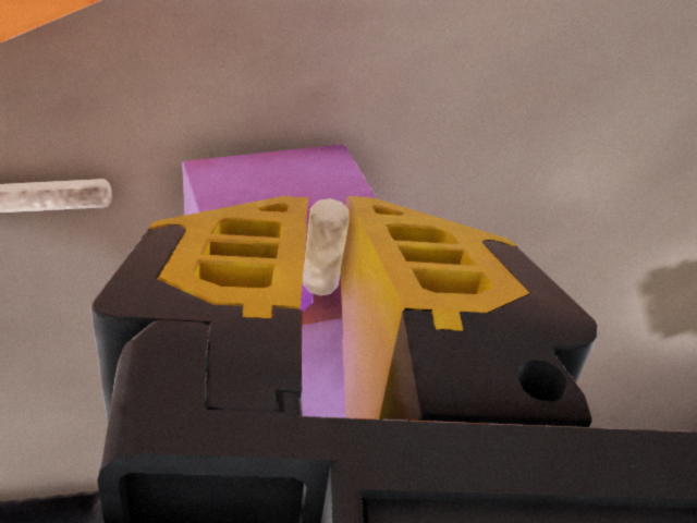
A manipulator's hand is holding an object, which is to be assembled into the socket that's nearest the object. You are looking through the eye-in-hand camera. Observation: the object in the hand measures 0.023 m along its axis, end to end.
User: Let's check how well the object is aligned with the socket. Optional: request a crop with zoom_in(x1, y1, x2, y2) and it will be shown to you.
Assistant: zoom_in(260, 160, 450, 350)
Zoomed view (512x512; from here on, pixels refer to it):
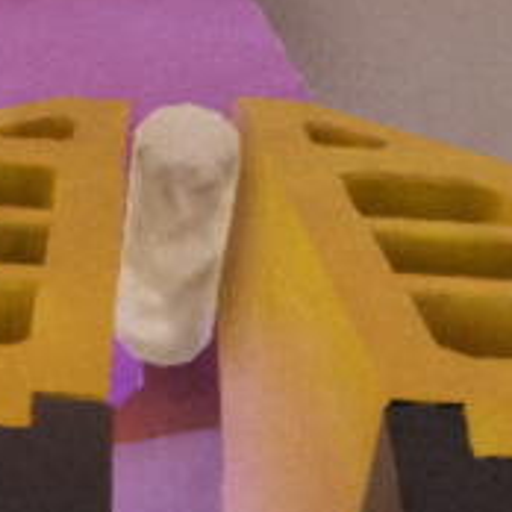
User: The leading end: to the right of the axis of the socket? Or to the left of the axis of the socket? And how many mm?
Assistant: 7.3 mm right
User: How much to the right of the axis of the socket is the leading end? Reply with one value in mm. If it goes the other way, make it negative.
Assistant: 7.3
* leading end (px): [161, 335]
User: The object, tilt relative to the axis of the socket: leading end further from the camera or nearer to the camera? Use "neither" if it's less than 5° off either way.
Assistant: further
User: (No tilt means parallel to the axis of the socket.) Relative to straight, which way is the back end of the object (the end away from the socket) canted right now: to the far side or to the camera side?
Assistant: Camera side
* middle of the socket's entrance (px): [68, 362]
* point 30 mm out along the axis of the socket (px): [88, 62]
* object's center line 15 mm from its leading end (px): [179, 208]
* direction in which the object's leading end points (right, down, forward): [-0.11, 0.65, 0.75]
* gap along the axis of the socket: 4.4 mm
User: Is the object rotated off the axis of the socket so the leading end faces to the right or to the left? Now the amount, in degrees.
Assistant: 1° left
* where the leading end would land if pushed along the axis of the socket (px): [157, 374]
